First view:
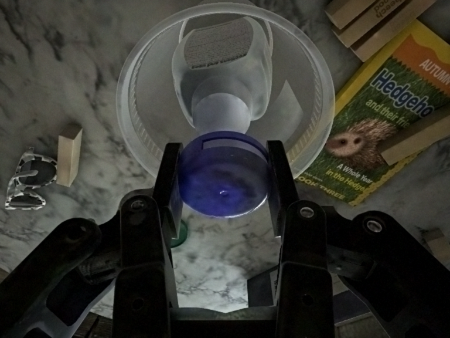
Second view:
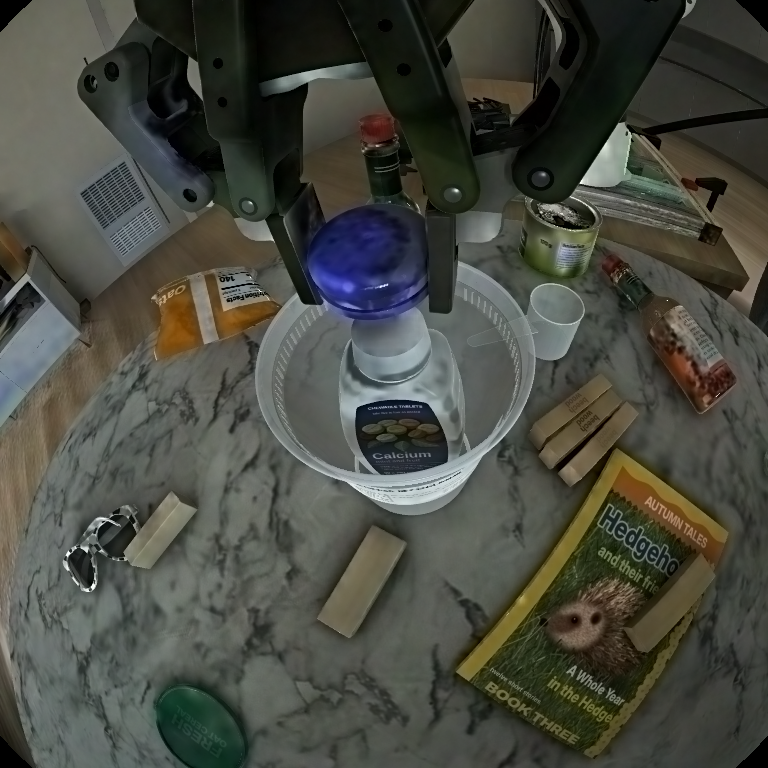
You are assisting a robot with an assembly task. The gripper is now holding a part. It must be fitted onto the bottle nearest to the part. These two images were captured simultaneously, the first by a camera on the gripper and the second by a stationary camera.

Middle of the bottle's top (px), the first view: [221, 120]
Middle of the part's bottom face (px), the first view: [224, 166]
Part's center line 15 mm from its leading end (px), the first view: [224, 192]
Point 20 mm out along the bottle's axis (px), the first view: [220, 141]
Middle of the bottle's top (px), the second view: [387, 326]
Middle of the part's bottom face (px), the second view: [377, 271]
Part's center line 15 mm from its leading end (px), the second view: [368, 237]
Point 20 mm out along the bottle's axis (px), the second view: [380, 290]
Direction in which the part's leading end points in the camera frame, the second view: [0.16, 0.44, 0.89]
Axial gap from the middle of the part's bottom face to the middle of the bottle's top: 33.0 mm
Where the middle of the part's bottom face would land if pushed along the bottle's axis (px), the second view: [389, 335]
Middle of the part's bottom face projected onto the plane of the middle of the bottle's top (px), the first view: [225, 127]

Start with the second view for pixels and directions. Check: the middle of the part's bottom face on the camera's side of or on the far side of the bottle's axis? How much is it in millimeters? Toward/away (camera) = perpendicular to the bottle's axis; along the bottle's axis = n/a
Camera's side, 4.7 mm

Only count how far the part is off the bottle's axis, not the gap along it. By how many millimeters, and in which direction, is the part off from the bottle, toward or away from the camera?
4.7 mm toward the camera

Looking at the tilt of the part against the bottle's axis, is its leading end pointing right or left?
Right

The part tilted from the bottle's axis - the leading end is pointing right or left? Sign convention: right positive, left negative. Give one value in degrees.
2

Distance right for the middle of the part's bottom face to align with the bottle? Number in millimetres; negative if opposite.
-0.1

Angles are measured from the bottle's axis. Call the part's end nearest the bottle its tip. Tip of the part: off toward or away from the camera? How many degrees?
Away, 5°

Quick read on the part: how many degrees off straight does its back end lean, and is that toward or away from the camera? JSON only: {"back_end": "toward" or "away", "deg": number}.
{"back_end": "toward", "deg": 5}
